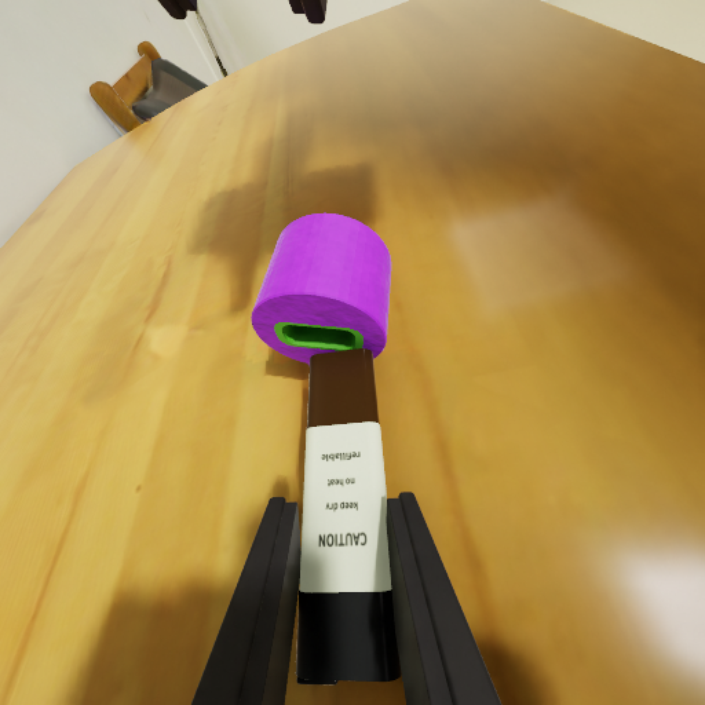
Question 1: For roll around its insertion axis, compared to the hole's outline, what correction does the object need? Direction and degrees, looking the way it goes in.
Clockwise 10°
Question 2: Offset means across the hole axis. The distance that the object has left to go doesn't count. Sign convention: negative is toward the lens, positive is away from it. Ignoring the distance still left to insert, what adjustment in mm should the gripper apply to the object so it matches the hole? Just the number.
-5.8
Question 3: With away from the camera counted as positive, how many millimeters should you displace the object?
-5.8 mm
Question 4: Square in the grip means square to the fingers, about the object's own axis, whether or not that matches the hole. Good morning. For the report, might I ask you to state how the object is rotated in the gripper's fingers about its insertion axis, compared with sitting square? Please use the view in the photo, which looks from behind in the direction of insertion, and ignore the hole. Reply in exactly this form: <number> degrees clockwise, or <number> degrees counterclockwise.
12 degrees counterclockwise
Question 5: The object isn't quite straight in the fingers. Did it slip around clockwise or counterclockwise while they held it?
It slipped around counterclockwise, 12 degrees.
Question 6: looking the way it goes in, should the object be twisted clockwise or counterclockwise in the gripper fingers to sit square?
clockwise
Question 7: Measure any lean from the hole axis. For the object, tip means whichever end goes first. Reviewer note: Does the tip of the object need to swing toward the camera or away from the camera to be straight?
The tip needs to swing 3° toward the camera.
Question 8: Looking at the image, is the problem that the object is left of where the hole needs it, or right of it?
It's right of it.
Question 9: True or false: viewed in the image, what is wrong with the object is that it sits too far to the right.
True
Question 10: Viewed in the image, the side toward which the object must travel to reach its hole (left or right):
Left
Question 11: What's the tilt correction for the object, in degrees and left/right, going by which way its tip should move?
9° right
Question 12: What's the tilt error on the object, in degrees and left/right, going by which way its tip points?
9° left
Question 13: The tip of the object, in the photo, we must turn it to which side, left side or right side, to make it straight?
right
